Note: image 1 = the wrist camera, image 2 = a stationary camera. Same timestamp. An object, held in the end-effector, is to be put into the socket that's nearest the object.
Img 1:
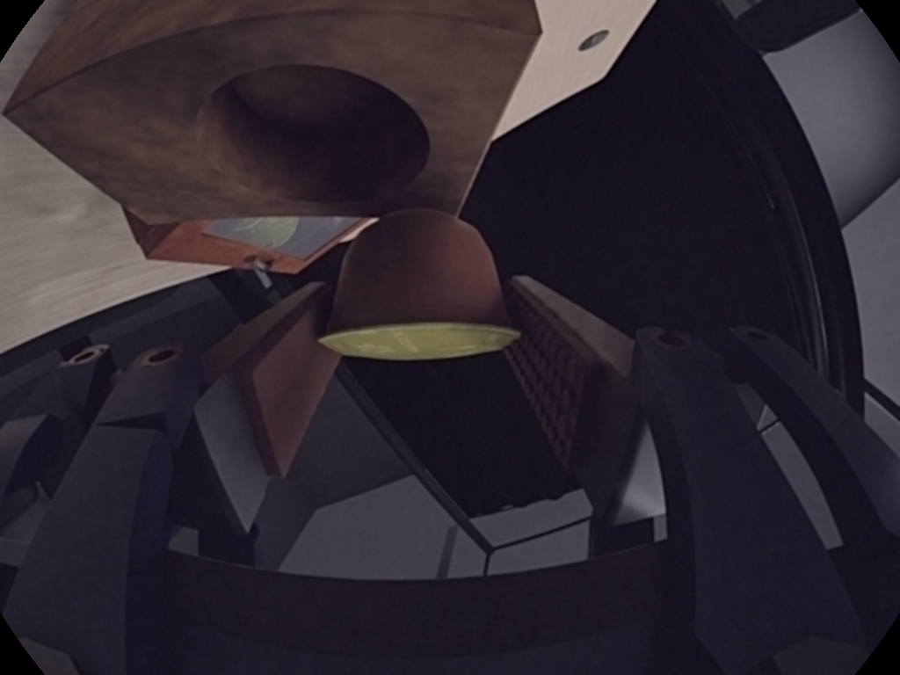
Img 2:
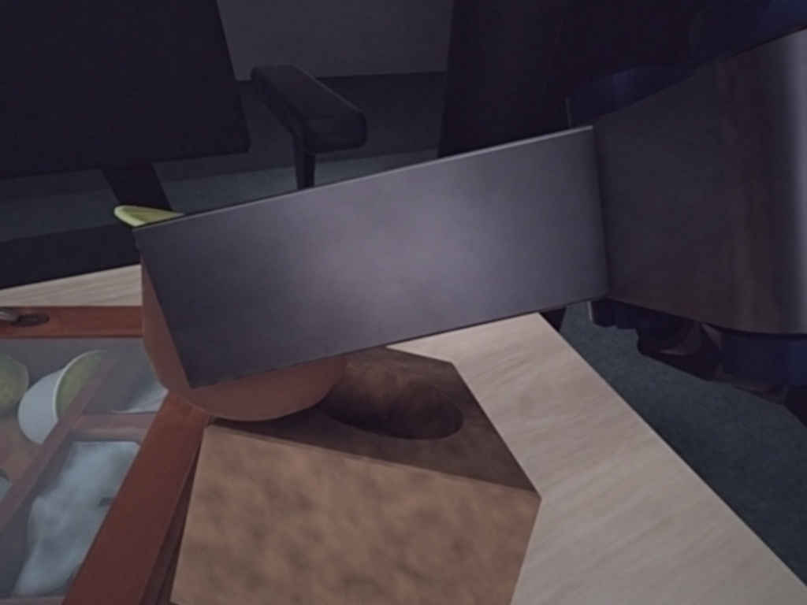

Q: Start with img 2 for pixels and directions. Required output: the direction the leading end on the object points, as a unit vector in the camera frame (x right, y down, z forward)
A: [-0.30, 0.95, 0.14]

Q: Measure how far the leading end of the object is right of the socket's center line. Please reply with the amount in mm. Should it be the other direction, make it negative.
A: -34

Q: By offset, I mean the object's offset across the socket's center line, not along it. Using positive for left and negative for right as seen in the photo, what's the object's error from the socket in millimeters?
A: +34 mm

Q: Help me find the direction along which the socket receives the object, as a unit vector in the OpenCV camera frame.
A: [-0.24, 0.97, 0.09]

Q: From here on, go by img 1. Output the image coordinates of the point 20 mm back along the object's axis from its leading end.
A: [418, 293]

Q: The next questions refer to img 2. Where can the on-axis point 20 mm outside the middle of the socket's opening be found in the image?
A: [399, 331]

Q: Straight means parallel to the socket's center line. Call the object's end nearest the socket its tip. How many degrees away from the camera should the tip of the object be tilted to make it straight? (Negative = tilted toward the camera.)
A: -3.3°

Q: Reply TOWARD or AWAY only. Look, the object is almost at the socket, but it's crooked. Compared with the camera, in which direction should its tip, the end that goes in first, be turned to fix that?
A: TOWARD

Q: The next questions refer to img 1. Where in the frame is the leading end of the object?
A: [417, 224]

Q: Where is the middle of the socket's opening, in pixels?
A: [309, 150]

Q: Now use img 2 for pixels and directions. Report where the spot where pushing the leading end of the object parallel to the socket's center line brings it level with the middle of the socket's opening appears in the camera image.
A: [240, 405]

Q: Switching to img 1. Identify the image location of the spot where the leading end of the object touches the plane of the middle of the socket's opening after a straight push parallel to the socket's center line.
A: [417, 218]

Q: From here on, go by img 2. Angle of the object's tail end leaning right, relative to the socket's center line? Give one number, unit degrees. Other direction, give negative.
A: 3.0

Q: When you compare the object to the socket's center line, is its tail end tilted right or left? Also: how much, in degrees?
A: 3.0° right

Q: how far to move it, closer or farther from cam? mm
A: farther, 21 mm

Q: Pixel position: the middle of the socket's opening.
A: [383, 396]

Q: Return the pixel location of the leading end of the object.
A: [242, 396]
